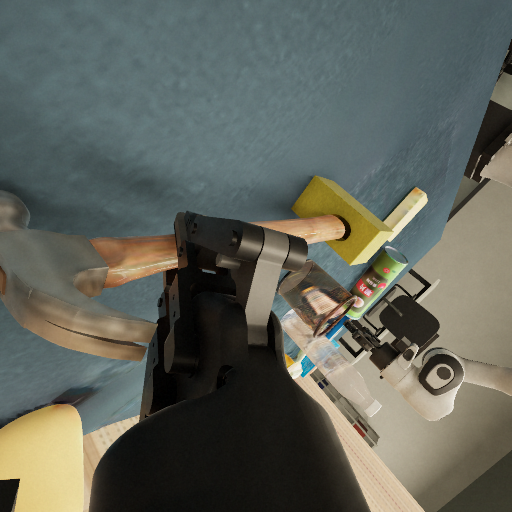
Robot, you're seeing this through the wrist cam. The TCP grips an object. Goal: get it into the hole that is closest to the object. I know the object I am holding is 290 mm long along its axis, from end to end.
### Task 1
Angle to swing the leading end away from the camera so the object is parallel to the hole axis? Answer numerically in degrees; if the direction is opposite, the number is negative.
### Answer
1
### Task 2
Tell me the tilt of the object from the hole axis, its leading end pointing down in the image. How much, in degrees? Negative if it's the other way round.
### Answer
-6
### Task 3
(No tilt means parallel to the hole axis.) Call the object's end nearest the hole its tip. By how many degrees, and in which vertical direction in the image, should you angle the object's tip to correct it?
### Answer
6° down
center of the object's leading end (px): (333, 226)
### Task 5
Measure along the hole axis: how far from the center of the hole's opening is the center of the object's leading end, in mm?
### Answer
Hard to tell from this far: probably 0 to 15 mm. A closer look would settle it.
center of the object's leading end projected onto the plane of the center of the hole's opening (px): (336, 226)
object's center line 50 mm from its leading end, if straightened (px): (311, 225)
